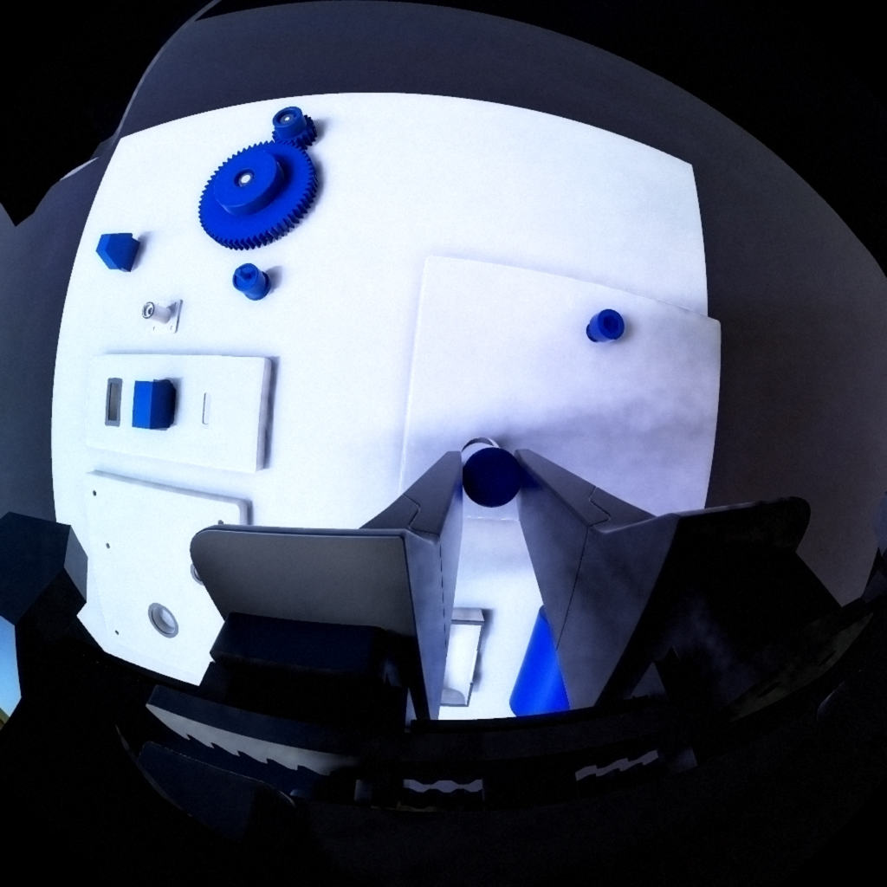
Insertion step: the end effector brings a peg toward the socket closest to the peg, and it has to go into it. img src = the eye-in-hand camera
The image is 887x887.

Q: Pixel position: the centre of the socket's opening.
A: [481, 458]

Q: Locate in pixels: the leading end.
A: [479, 463]

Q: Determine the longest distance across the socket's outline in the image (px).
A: 43 px

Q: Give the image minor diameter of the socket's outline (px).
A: 41 px

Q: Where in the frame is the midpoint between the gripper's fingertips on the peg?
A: [483, 467]

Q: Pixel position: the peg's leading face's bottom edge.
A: [478, 483]

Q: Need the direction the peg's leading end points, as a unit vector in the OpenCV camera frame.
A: [0.02, -0.03, 1.00]

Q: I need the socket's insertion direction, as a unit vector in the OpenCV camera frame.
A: [-0.05, -0.08, 1.00]

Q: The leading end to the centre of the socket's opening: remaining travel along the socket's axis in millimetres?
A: Unclear from nearly end-on: roughly 0 to 14 mm. A side view would settle it.

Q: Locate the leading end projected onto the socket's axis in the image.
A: [482, 459]

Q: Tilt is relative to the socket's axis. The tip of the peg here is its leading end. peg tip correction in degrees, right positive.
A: -4.3

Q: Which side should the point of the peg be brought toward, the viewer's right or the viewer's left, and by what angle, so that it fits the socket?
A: The viewer's left, 4.3°

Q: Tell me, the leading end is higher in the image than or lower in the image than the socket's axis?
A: lower

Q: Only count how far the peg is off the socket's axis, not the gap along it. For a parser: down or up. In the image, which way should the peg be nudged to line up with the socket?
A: up

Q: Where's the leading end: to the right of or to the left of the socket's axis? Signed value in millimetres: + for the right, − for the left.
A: -1.5

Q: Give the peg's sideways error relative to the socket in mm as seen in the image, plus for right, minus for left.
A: -1.5 mm

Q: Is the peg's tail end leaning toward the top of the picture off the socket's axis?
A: yes
